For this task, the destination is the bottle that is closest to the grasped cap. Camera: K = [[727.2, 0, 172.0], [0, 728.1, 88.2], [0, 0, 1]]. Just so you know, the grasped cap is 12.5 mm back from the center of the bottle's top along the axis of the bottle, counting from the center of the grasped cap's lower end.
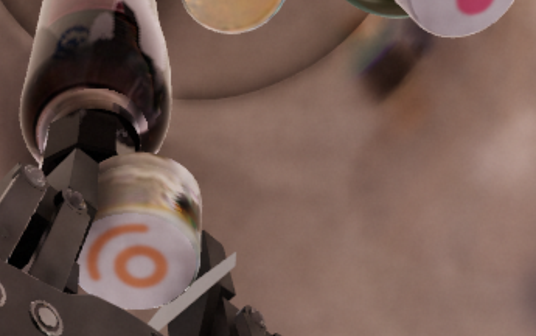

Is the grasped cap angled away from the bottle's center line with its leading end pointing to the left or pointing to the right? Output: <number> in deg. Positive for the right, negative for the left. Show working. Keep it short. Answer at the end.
Leading end at [138, 205]
20 mm back along its center line: [134, 259]
If it were straight, that would be at [139, 260]
The difference has a component of 5.4 px to the left
At about 4.46 px/mm, that's 5.4 / 4.46 = 1.2 mm
Its back end leans asin(1.2 / 20) = 3° that way, so its leading end points to the right
=> 3

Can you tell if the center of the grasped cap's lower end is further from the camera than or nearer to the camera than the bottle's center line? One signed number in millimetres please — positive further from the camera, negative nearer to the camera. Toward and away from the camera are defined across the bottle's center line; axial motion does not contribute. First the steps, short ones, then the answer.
Leading end at [138, 205], bottle at [85, 184]
Gap along the axis ≈ 12.5 mm
Pushed straight on, it lands at [137, 175]
Its miss has a component of 9.3 px nearer to the camera
Scale that way ≈ 3.1 px/mm
Offset = 9.3 / 3.1 = 3.0 mm
=> -3.0

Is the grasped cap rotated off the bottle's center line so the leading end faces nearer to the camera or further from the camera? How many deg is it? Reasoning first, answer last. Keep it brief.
If it were straight, the grasped cap would be seen about 38° from end-on
It's seen about 37° from end-on
Its back end leans 38 - 37 = 1° nearer to the camera, so its leading end points further from the camera
=> Further, 1 degree

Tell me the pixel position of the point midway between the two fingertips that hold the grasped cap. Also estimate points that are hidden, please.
[130, 221]

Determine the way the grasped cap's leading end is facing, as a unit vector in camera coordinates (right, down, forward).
[0.00, -0.46, 0.89]

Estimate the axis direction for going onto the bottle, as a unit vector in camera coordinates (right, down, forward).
[-0.06, -0.48, 0.88]

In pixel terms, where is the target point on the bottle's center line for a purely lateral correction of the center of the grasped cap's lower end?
[82, 214]
